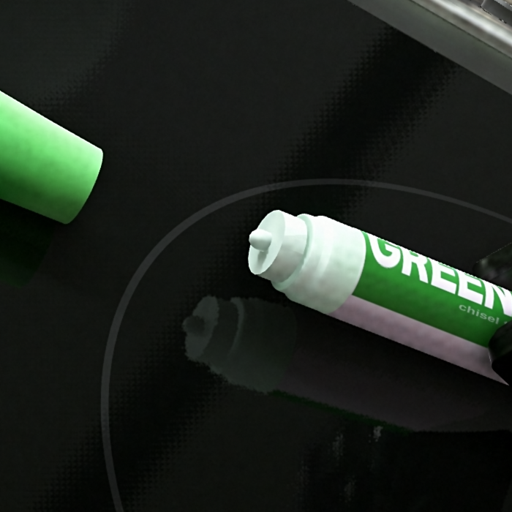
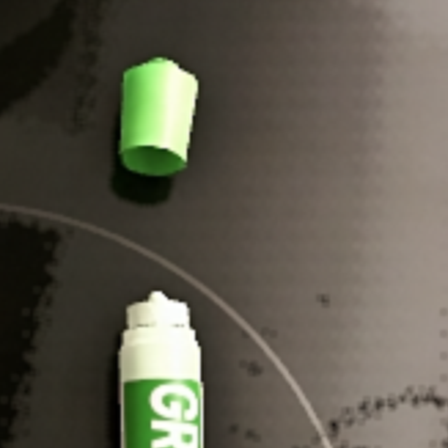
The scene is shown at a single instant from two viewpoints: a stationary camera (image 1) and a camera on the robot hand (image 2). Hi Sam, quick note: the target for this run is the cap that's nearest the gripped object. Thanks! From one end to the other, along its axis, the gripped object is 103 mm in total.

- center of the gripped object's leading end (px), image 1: (250, 235)
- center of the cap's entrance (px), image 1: (82, 186)
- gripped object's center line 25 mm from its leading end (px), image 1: (356, 277)
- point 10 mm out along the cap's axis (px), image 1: (128, 208)
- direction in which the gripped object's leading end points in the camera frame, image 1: [-0.83, -0.34, -0.44]
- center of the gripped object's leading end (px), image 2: (156, 291)
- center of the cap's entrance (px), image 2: (152, 161)
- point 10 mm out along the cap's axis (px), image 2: (148, 197)
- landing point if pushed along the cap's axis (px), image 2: (171, 157)
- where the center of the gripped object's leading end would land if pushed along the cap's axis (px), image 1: (94, 160)

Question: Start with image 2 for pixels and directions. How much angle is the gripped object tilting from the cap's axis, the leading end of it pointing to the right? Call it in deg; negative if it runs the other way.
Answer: -9

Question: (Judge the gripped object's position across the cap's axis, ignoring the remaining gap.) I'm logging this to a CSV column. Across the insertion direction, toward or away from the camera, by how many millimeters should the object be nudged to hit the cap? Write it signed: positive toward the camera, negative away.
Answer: -3

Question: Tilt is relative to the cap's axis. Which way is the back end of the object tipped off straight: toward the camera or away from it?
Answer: The back end is tipped away from the camera.

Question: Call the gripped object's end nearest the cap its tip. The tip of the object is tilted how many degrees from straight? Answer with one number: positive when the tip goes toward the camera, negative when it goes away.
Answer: +3°

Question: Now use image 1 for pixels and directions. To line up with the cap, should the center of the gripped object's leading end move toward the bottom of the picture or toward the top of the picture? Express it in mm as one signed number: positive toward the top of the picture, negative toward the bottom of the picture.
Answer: -5
